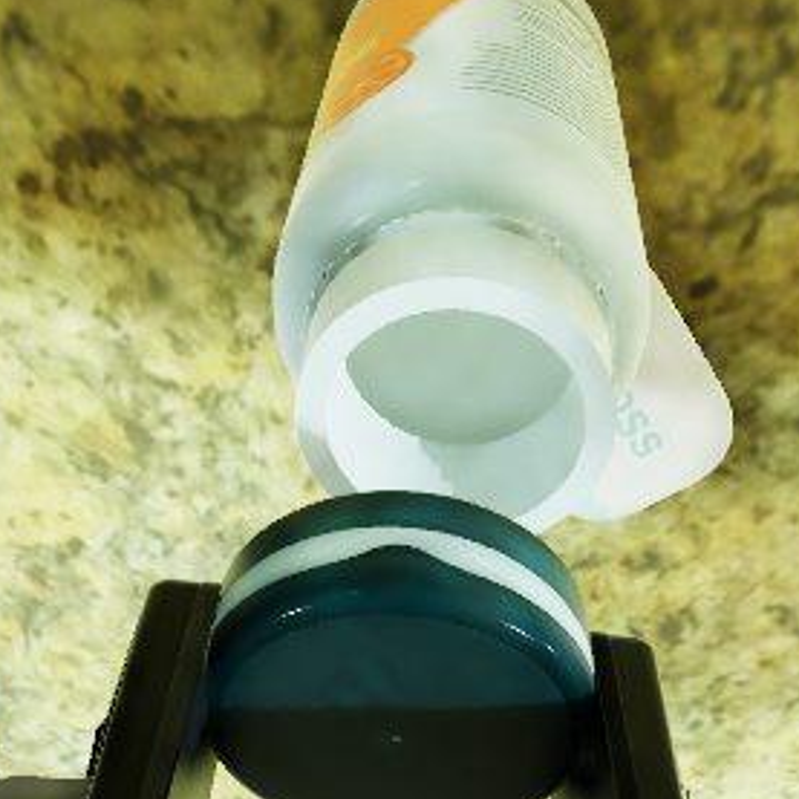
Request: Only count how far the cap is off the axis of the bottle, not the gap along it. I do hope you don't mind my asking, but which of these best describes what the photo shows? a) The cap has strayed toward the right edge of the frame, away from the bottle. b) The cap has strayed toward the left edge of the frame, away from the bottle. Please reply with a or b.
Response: b
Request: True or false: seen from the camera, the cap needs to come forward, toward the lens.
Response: True
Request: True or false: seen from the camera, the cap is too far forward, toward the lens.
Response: False
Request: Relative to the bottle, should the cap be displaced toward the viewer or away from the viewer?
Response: Toward the viewer
